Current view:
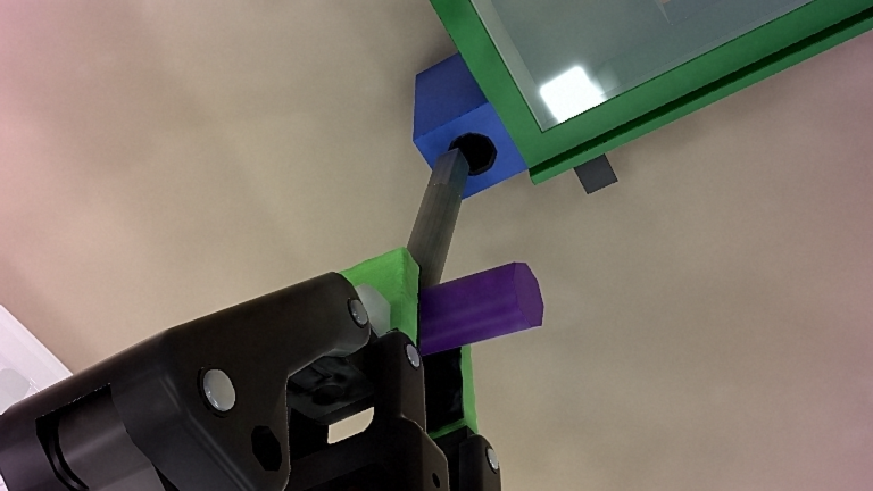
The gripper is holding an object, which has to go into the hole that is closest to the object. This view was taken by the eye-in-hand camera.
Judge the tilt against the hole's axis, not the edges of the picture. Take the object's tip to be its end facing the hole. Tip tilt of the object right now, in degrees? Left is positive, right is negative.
-11°
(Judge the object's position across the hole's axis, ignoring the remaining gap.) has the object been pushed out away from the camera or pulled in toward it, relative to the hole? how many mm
pulled in toward the camera, 1.6 mm
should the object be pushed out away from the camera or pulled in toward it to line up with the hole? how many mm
pushed out away from the camera, 1.6 mm
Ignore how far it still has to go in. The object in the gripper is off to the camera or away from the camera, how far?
To the camera, 1.6 mm.
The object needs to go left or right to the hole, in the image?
Right
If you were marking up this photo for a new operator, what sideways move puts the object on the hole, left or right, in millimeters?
Right, 5.4 mm
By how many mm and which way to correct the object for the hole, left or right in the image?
5.4 mm right
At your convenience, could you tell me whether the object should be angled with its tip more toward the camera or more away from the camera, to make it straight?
Away
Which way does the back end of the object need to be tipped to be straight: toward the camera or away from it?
The back end needs to be tipped toward the camera.
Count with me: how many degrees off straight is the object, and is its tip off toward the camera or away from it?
3 degrees, toward the camera.
